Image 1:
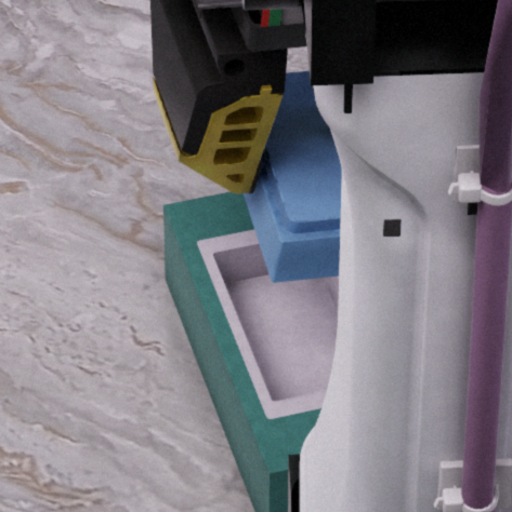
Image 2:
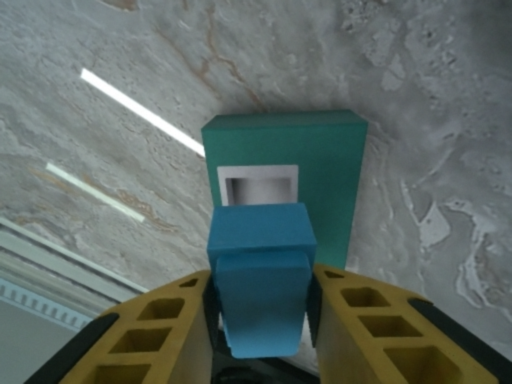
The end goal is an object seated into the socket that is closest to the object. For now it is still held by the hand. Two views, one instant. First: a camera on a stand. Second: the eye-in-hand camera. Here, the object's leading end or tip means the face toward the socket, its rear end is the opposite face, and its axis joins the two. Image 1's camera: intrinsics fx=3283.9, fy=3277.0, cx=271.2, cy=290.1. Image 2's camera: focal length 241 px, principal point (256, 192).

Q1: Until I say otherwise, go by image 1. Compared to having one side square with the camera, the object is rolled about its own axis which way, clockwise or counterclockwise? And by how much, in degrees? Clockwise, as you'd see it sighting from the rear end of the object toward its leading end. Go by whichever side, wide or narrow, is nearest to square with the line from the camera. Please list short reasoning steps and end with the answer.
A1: Across its leading end, its midline runs from (245, 202) to (345, 192)
Square to the camera, that would run from (245, 186) to (347, 209)
So it's rolled about 24° counterclockwise
Answer: Counterclockwise, 24 degrees
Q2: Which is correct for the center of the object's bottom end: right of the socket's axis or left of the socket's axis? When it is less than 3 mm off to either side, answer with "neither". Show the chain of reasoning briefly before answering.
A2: Leading end at (296, 197), socket at (295, 314)
Gap along the axis ≈ 38.5 mm
Pushed straight in, it lands at (294, 287)
Its miss has a component of 1.4 px left
Scale that way ≈ 3.23 px/mm
Offset = 1.4 / 3.23 = 0.4 mm
Answer: neither
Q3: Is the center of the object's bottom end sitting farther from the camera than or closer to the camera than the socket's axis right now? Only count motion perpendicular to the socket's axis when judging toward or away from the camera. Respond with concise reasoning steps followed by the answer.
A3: Image 1: leading end at (296, 197), socket at (295, 314)
Image 2: leading end at (260, 263), socket at (260, 229)
Let g be the gap along the axis, d the offset away from image 1's camera, and s the offset to the right in image 1
s ≈ -0.4 mm
In image 1 it looks 35.5 mm out along the axis: 0.7 g + 0.71 d = 35.5
In image 2 it looks 14.1 mm out along the axis: 0.61 g - 0.78 d + 0.13 s = 14.1
Solving: g = 38.5 mm, d = 12.0 mm
Answer: Farther
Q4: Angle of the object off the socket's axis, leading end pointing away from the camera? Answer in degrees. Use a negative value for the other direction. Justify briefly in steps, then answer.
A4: If it were straight, the object would be seen about 47° from end-on
It's seen about 42° from end-on
Its rear end leans 47 - 42 = 5° closer to the camera, so its leading end points farther from the camera
Answer: 5
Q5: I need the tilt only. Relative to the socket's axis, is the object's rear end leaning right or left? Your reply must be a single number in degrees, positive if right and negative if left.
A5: 8
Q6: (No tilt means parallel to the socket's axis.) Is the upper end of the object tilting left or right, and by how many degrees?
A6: Right, 8 degrees
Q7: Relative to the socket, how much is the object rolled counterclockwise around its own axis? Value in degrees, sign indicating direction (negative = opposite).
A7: -2
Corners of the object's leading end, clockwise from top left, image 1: (221, 124), (319, 115), (373, 272), (271, 283)
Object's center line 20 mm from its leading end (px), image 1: (306, 153)
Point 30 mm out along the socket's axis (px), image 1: (296, 245)
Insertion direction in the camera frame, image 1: [-0.01, 0.71, 0.71]
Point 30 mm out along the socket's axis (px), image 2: (256, 267)
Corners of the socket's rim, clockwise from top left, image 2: (224, 178), (291, 176), (290, 270), (236, 269)
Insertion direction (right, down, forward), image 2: [0.08, -0.48, 0.87]
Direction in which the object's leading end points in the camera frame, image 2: [-0.03, -0.58, 0.81]
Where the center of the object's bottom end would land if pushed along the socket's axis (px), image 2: (265, 212)
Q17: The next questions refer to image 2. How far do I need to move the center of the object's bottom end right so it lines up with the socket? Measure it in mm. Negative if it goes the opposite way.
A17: -1.7
